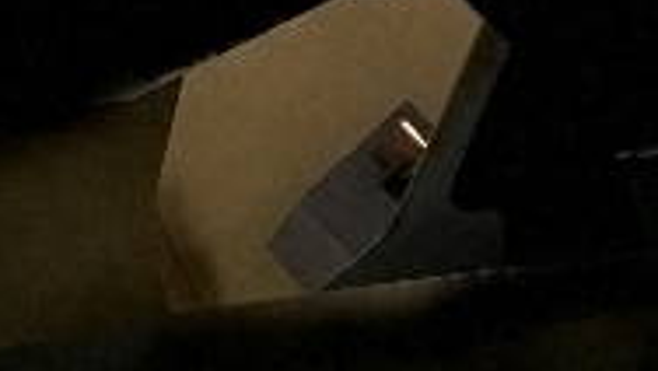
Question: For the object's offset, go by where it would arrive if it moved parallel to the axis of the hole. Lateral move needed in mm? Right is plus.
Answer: 4.7 mm

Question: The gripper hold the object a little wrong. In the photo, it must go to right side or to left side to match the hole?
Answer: Right side

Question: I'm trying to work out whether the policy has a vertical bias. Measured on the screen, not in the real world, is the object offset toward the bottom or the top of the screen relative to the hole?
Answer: Top

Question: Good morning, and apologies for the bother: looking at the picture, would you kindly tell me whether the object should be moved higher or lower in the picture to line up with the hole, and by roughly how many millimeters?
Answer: Lower, by 3.6 mm

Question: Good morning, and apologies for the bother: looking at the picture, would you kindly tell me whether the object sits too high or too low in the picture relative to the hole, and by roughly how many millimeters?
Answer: Too high, by 3.6 mm
